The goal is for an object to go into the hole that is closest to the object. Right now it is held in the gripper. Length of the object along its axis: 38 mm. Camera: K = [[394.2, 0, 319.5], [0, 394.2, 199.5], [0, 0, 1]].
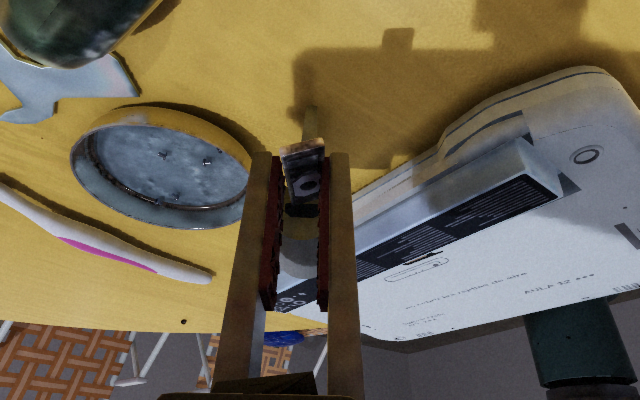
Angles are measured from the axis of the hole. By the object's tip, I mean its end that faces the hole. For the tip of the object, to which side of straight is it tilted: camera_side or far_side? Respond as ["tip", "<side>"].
["tip", "far_side"]
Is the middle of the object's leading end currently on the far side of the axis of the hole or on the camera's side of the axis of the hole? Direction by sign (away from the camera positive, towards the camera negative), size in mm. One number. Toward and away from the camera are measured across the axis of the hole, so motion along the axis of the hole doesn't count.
0
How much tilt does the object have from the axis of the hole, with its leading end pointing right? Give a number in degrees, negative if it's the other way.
1.0
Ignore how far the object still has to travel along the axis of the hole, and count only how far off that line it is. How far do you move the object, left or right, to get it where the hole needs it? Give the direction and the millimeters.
2 mm left
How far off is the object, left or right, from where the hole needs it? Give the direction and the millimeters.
2 mm right
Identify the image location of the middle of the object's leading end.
(307, 199)
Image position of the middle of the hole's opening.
(303, 210)
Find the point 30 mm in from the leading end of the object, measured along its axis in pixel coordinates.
(303, 159)
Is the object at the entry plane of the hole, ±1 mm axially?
no
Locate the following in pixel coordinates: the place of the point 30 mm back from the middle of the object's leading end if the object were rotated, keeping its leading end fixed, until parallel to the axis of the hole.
(304, 139)
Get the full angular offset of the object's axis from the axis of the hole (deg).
12.9°
